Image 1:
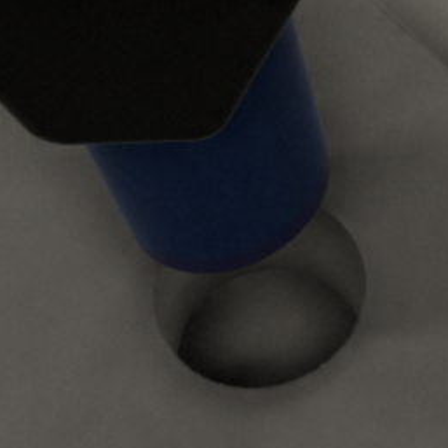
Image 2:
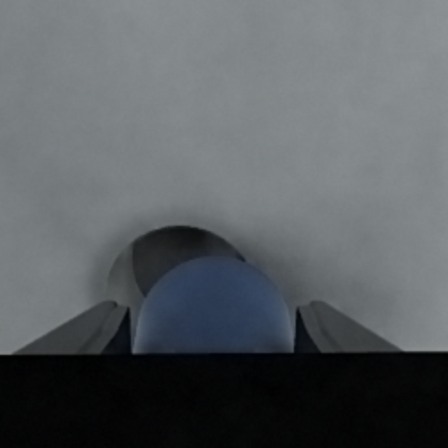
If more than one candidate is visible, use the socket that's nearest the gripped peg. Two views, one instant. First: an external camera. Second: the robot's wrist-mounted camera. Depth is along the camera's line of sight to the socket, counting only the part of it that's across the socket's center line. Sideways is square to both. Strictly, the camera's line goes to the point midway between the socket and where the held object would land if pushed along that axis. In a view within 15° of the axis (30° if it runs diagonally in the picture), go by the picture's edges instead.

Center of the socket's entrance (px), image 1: [257, 289]
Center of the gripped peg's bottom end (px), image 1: [225, 185]
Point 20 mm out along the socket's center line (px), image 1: [233, 159]
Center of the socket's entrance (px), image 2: [181, 300]
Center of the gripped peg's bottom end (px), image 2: [214, 329]
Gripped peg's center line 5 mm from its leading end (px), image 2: [213, 342]
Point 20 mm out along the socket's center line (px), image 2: [144, 367]
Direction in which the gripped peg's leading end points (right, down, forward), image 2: [-0.13, -0.07, 0.99]
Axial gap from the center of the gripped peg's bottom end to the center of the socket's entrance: 8.4 mm
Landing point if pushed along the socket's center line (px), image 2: [226, 302]
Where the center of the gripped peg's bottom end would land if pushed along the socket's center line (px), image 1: [236, 237]
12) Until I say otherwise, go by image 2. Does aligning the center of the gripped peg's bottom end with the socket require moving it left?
Yes
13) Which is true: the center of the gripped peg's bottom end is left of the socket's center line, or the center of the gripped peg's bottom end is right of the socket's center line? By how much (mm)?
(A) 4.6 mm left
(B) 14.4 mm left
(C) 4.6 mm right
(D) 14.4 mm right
C
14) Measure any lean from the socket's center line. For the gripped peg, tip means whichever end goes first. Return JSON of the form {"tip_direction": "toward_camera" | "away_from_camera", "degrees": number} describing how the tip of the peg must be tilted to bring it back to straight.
{"tip_direction": "toward_camera", "degrees": 8}
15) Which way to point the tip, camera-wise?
Toward the camera.
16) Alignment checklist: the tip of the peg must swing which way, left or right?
right
